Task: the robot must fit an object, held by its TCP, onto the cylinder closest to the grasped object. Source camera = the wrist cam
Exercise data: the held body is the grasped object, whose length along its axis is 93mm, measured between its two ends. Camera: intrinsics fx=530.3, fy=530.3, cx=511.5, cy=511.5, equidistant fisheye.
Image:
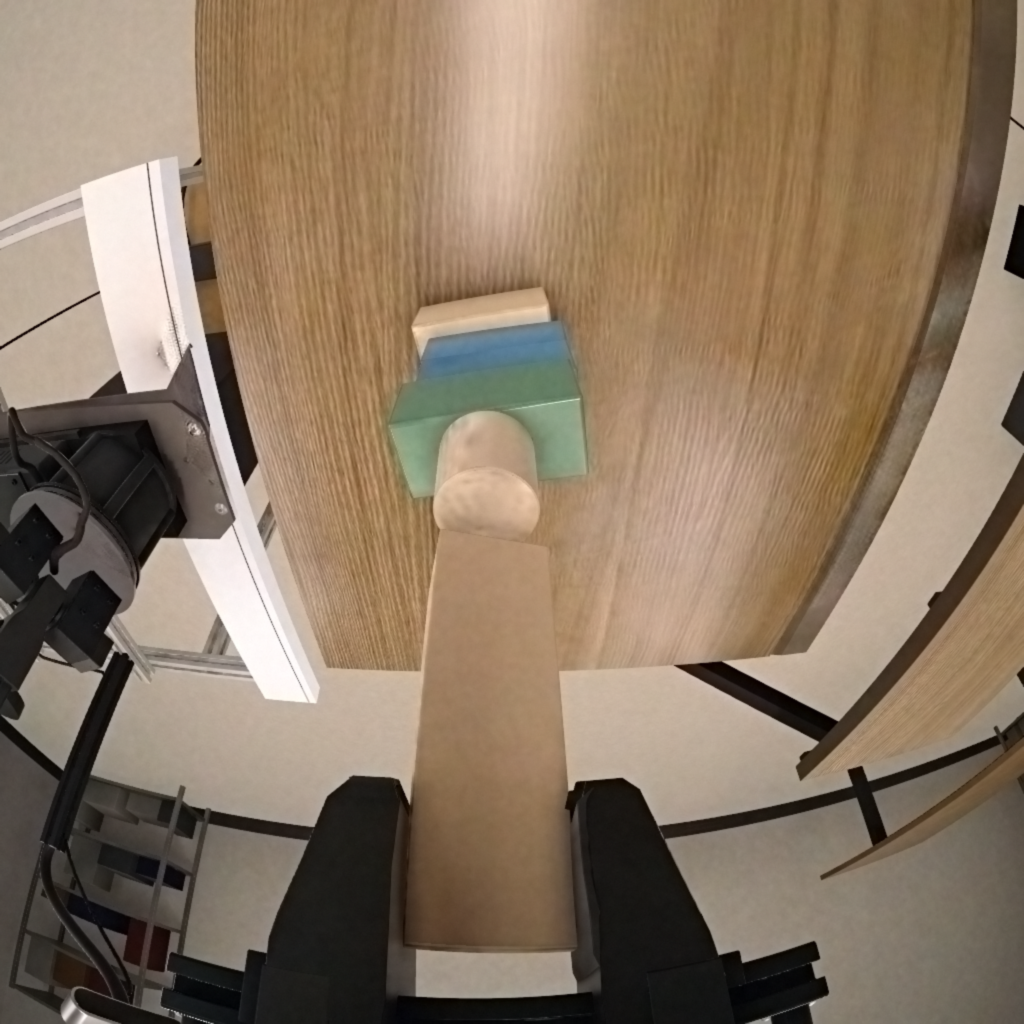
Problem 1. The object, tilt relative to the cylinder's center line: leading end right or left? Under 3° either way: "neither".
neither

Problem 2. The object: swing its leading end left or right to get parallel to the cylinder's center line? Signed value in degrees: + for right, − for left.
0.3

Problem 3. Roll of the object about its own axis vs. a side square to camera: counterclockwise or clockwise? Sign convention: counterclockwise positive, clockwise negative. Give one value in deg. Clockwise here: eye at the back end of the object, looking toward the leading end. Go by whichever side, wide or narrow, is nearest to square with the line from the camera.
-11.8

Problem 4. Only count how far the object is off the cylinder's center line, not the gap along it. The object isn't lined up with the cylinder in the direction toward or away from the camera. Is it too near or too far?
Too far

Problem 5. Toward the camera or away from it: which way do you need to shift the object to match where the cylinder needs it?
Toward

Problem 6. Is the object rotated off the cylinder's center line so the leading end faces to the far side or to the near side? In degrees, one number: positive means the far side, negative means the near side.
4.2

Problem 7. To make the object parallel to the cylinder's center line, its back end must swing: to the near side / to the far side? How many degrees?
far side, 4.2°

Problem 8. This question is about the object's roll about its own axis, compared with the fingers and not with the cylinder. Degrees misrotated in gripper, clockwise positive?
+12.6°

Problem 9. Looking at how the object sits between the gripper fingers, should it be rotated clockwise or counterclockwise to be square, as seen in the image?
Counterclockwise
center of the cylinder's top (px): [486, 513]
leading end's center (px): [487, 564]
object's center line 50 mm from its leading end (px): [488, 732]
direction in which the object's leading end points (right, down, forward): [-0.04, -0.57, 0.82]
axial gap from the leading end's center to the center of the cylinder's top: 13 mm
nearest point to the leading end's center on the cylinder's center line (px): [486, 546]
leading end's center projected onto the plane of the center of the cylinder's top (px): [487, 532]
